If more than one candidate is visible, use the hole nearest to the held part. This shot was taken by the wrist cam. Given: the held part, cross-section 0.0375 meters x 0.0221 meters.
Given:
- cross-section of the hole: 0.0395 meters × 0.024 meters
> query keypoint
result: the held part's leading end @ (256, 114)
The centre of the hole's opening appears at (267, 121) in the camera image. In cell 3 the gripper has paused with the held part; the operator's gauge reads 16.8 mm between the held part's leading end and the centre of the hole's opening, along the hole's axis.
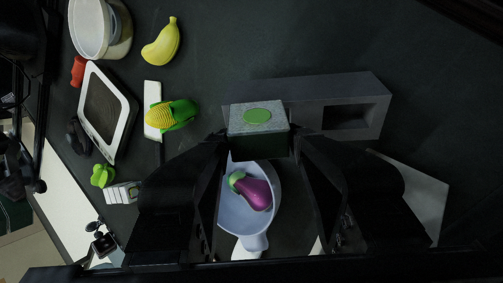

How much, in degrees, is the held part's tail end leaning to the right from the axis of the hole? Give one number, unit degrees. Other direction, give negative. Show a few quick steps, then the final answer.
Leading end at (256, 114)
30 mm back along its center line: (259, 139)
If it were straight, that would be at (254, 139)
The difference has a component of 4.9 px to the right
At about 1.58 px/mm, that's 4.9 / 1.58 = 3.1 mm
Its tail end leans asin(3.1 / 30) = 6° that way, so its leading end points to the left
So: 6

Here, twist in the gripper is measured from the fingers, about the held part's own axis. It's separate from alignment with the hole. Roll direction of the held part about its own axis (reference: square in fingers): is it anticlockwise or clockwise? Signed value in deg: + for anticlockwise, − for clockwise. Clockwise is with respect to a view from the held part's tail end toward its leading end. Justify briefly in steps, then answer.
Across its leading end, its midline runs from (231, 116) to (281, 111)
Square in the fingers, that would run from (231, 115) to (281, 113)
So it's rolled about 3° anticlockwise
So: 3

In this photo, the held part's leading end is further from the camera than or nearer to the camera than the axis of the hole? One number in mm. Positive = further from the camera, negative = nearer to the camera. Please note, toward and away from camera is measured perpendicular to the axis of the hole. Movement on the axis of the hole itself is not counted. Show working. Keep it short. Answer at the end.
Leading end at (256, 114), hole at (267, 121)
Gap along the axis ≈ 16.8 mm
Pushed straight in, it lands at (257, 103)
Its miss has a component of 17.9 px nearer to the camera
Scale that way ≈ 1.05 px/mm
Offset = 17.9 / 1.05 = 17.0 mm
So: -17.0

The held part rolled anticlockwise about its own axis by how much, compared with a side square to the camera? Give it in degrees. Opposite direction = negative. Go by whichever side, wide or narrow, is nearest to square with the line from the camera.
-1

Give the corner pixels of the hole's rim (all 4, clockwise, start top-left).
(242, 110), (291, 107), (291, 131), (246, 134)

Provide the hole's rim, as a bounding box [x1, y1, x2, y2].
[242, 107, 291, 134]

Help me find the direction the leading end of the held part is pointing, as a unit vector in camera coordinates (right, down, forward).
[-0.04, -0.63, 0.78]

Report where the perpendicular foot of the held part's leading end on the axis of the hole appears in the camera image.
(267, 133)
